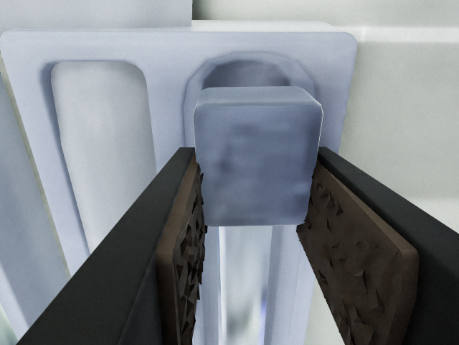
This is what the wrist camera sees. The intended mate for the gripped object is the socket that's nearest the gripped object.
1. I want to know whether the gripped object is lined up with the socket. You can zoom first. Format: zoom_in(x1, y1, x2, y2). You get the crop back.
zoom_in(110, 10, 360, 260)
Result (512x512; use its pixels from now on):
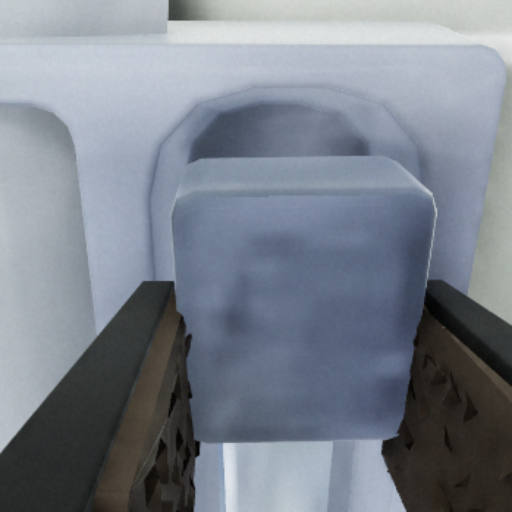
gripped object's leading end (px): [288, 273]
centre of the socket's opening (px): [286, 254]
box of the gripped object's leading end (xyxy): [181, 153, 400, 373]
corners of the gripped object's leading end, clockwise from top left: [181, 156], [400, 153], [376, 370], [194, 373]
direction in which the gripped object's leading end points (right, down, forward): [-0.02, -0.48, 0.88]
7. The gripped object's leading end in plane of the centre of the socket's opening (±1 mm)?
no
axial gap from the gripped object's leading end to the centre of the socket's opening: 3.5 mm
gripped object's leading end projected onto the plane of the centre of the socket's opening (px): [286, 265]
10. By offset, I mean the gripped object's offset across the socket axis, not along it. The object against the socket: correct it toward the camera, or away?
toward the camera
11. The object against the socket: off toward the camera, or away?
away
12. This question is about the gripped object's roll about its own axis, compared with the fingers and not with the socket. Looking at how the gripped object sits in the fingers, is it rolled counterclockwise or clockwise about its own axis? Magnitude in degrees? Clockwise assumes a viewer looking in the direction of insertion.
1 degree counterclockwise
